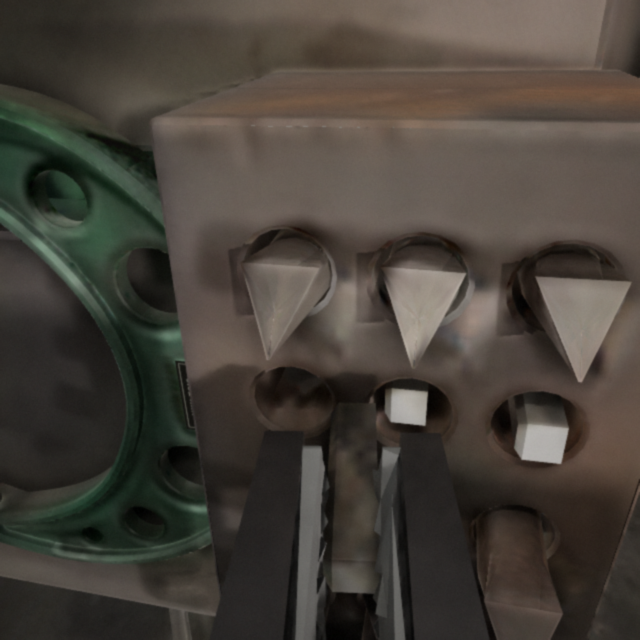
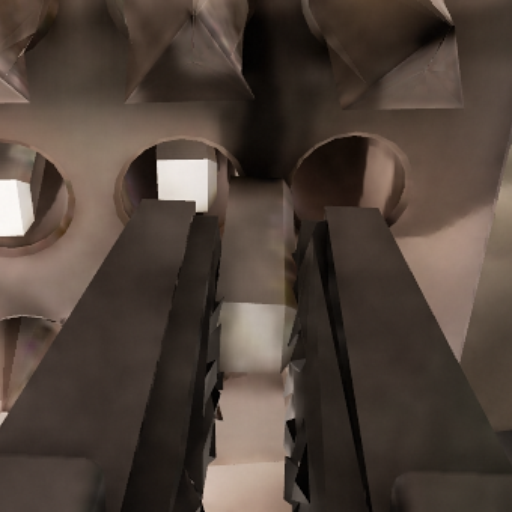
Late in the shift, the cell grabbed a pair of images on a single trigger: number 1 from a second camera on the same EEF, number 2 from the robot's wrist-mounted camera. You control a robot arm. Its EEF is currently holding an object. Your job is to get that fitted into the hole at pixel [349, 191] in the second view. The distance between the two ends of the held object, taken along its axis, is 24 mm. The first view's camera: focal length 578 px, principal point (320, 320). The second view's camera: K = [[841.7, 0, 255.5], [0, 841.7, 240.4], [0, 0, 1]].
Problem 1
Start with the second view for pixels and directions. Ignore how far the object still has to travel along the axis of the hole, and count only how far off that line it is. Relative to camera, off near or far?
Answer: Near

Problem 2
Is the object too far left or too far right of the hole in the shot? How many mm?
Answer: Left, 8.8 mm

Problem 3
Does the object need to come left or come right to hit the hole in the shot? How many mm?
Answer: Right, 8.8 mm

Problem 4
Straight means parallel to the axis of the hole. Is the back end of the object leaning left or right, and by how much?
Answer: Left, 5.8°

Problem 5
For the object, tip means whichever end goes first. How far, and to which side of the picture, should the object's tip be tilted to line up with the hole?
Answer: 5.8° to the left

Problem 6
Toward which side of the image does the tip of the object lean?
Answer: Right

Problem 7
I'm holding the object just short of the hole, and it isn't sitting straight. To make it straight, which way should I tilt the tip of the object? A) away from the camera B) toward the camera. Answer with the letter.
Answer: B

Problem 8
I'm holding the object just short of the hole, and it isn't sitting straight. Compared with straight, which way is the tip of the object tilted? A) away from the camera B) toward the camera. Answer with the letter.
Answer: A
